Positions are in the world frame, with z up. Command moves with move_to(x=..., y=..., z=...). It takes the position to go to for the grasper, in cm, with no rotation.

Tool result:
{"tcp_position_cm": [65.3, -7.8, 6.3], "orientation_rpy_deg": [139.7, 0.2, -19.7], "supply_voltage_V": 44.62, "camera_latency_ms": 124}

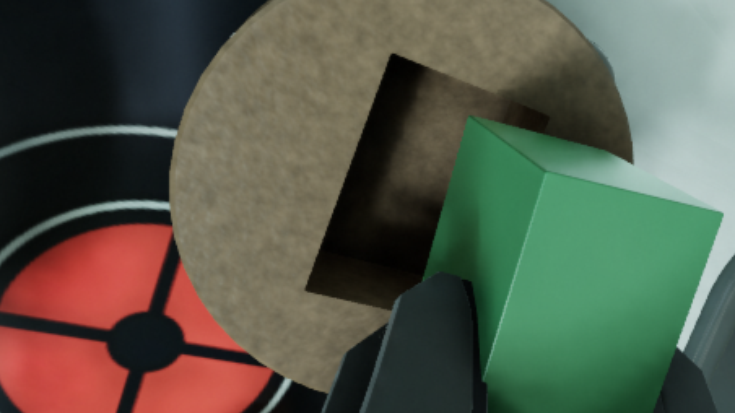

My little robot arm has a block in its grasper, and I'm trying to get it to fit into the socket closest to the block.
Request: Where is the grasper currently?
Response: [65.3, -7.8, 6.3]
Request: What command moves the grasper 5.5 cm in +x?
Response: move_to(x=70.8, y=-7.8, z=6.3)
